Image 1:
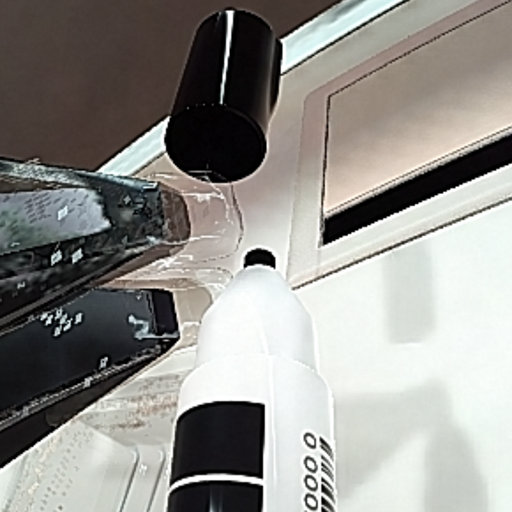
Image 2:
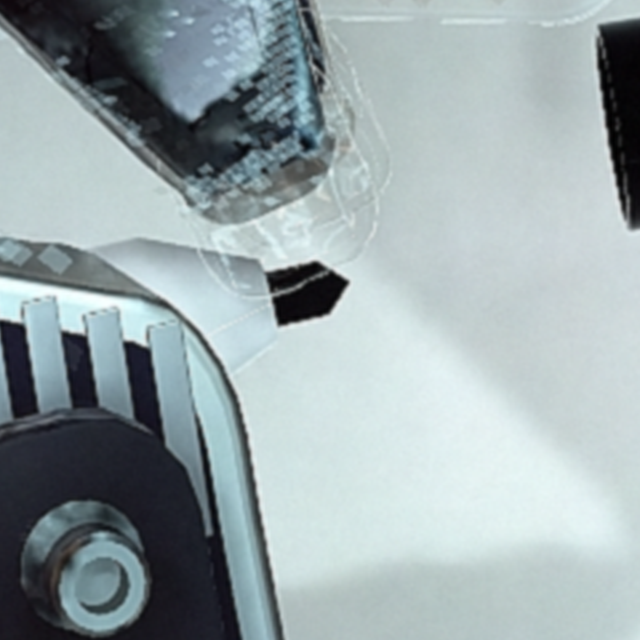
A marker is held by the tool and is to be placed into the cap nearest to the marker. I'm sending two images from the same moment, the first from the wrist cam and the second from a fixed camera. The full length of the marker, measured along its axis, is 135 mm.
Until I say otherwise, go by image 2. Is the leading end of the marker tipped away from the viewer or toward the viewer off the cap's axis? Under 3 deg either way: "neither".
Away
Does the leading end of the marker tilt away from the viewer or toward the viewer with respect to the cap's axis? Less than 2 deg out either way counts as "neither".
Away
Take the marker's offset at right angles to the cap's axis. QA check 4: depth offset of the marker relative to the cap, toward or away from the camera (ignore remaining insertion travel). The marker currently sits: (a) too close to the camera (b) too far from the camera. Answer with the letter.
b
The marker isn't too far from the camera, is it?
Yes, it is.
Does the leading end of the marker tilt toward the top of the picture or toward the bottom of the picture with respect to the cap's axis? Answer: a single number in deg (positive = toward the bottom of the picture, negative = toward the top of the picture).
-4.0
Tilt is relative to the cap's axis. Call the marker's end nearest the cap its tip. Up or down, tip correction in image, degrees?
Down 4.0°
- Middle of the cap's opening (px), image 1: (214, 145)
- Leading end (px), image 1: (260, 249)
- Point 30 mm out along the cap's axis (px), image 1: (184, 304)
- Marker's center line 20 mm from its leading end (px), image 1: (256, 376)
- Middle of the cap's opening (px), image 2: (611, 128)
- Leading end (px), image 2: (350, 281)
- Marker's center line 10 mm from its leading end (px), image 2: (213, 313)
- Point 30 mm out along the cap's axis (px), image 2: (194, 194)
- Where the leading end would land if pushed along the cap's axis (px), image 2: (627, 237)
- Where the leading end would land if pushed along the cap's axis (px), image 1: (270, 151)
